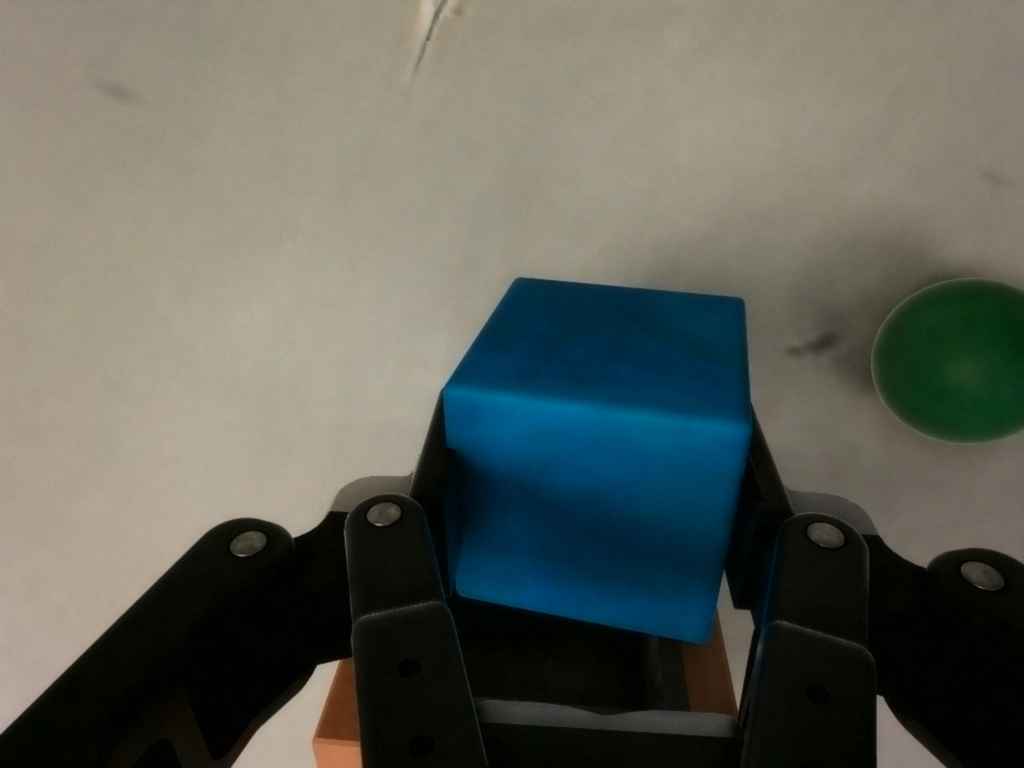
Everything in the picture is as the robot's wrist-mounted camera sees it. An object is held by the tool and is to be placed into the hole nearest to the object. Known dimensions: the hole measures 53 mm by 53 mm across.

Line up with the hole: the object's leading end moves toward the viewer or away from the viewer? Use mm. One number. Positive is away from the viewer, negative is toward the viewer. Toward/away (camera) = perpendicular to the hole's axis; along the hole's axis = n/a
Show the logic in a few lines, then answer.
Leading end at (596, 535), hole at (538, 597)
Gap along the axis ≈ 16.6 mm
Pushed straight in, it lands at (591, 588)
Its miss has a component of 14.2 px away from the viewer
Scale that way ≈ 3.32 px/mm
Offset = 14.2 / 3.32 = 4.3 mm
=> -4.3
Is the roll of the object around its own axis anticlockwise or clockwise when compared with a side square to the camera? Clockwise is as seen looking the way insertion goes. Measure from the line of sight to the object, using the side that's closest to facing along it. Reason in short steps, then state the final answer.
Across its leading end, its midline runs from (489, 517) to (711, 555)
Square to the camera, that would run from (486, 524) to (710, 547)
So it's rolled about 6° clockwise
=> clockwise
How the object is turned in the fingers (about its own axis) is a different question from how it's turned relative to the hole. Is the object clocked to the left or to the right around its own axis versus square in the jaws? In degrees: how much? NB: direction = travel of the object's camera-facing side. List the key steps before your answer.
Across its leading end, its midline runs from (489, 517) to (711, 555)
Square in the fingers, that would run from (485, 530) to (709, 541)
So it's rolled about 10° to the left
=> 10° left
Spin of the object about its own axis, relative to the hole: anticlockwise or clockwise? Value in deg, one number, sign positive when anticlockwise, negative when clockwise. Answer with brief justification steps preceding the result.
Across its leading end, its midline runs from (489, 517) to (711, 555)
Matched to the hole, that would run from (485, 529) to (709, 542)
So it's rolled about 10° clockwise
=> -10
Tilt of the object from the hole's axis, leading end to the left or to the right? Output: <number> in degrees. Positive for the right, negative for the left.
1
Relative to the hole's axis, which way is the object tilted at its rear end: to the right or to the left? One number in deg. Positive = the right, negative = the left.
-1
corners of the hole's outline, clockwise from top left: (443, 512), (645, 525), (665, 712), (399, 690)
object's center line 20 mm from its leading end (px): (601, 463)
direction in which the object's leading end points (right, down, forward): [0.01, 0.86, 0.51]
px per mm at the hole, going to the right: 4.3
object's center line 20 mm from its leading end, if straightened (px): (602, 464)
